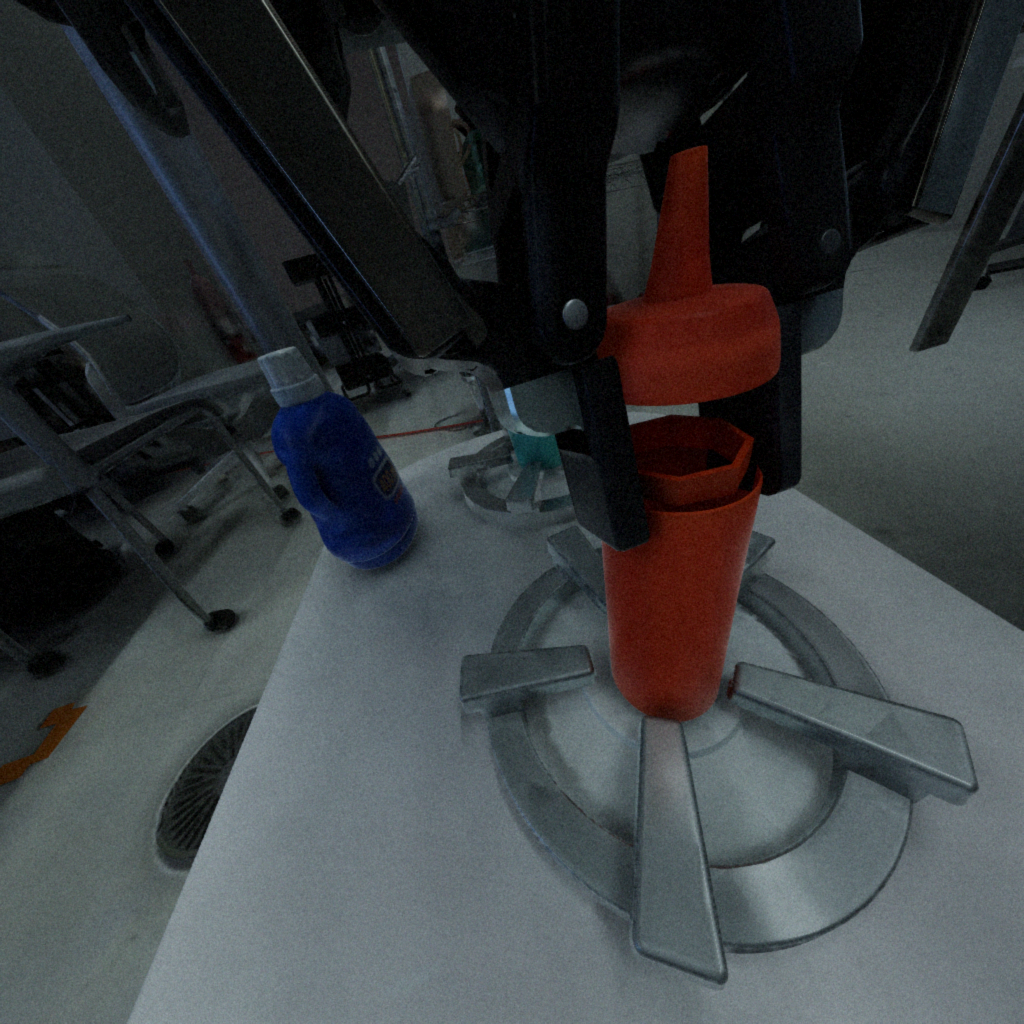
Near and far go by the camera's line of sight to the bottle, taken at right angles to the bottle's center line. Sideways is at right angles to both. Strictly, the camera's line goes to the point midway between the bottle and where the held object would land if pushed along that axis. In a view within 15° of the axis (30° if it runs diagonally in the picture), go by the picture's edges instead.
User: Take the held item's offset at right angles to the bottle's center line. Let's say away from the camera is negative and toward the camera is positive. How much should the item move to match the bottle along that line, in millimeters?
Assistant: +2 mm

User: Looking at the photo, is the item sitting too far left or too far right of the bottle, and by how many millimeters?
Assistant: Too far left, 2 mm
